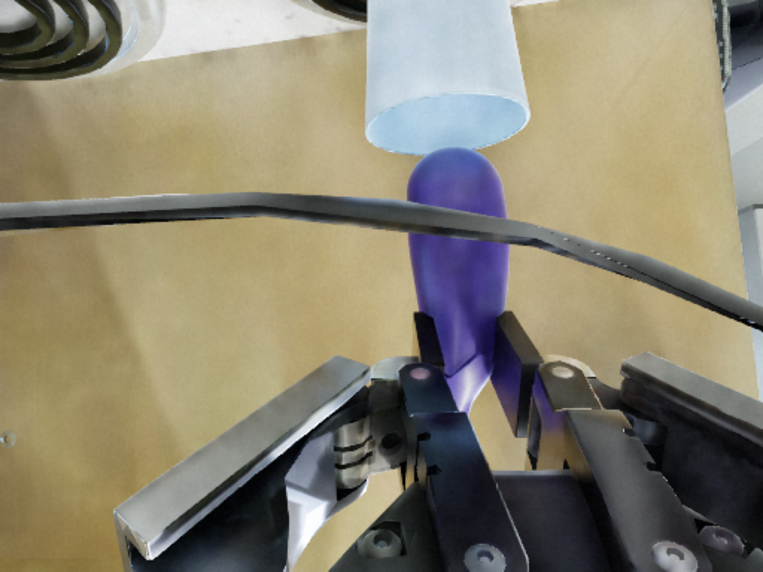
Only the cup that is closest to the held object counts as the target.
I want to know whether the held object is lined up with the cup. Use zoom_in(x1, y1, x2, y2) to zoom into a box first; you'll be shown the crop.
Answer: zoom_in(210, 0, 670, 460)
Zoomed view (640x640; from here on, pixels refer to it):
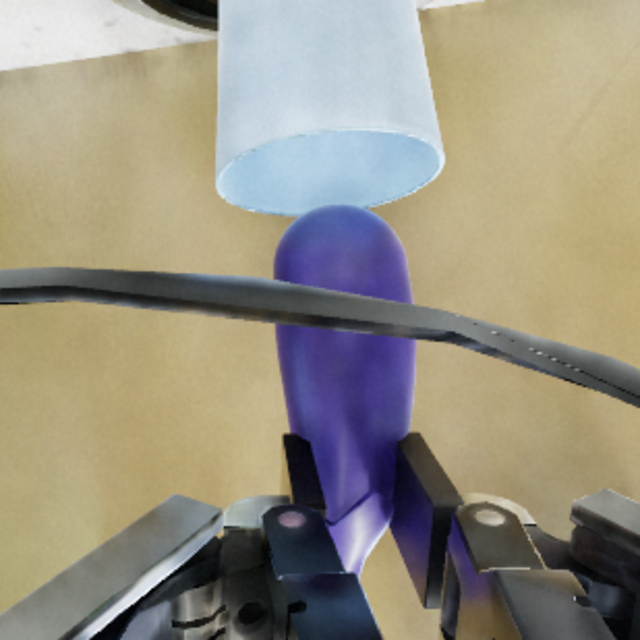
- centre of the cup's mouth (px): [328, 178]

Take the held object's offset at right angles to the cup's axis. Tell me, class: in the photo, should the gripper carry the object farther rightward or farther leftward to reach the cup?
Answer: It should carry it farther leftward.

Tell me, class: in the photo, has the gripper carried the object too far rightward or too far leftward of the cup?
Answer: It has carried it too far rightward.
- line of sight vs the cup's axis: 69 degrees
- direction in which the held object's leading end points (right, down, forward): [-0.07, -1.00, 0.03]
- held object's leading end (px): [333, 205]

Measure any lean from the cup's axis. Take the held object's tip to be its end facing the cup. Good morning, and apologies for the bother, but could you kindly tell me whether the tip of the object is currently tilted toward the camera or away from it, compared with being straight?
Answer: Toward

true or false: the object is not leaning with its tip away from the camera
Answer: true
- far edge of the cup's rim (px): [331, 213]

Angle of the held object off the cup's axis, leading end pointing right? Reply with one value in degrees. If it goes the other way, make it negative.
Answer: 0

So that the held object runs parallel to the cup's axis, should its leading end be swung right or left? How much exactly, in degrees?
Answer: 0 degrees

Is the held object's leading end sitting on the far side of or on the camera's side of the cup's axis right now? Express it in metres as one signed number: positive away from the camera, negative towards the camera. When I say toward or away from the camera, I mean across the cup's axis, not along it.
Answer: 0.0101

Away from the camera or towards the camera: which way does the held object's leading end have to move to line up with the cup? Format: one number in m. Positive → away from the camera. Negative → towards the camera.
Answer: -0.0101
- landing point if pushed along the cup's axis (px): [332, 194]
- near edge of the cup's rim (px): [324, 132]
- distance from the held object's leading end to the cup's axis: 0.0102 m
